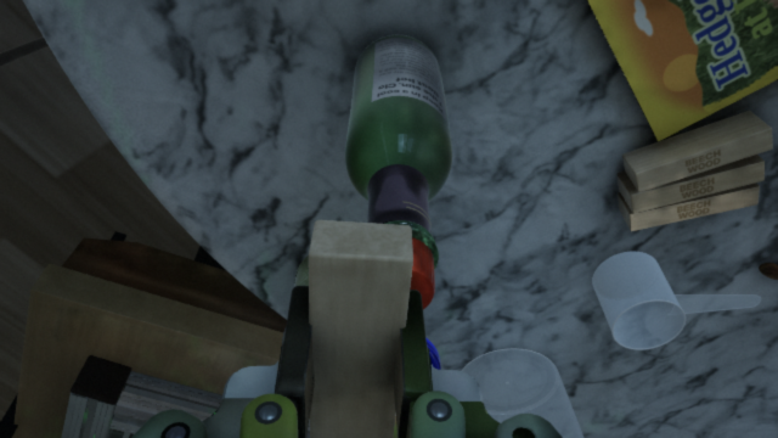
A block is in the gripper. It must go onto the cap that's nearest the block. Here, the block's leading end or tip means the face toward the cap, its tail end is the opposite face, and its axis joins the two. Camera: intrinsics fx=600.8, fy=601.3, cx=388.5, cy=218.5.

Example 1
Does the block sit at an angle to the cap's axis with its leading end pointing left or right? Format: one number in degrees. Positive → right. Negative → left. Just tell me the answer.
-1
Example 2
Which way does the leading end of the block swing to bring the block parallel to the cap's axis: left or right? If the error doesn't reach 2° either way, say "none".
none
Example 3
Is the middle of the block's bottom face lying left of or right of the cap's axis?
Left
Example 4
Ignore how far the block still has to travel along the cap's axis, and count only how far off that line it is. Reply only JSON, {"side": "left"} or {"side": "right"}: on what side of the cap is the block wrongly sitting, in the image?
{"side": "left"}
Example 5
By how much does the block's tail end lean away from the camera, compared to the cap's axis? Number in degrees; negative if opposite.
-3
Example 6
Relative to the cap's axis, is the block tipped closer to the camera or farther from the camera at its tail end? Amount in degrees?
Closer, 3°
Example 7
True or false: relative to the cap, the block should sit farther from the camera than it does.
True
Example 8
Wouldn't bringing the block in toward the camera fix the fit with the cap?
No
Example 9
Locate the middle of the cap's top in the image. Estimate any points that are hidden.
(400, 293)
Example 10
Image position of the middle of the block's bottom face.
(357, 326)
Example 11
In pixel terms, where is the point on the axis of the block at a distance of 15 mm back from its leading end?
(356, 364)
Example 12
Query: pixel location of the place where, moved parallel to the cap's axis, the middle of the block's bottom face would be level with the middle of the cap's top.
(360, 275)
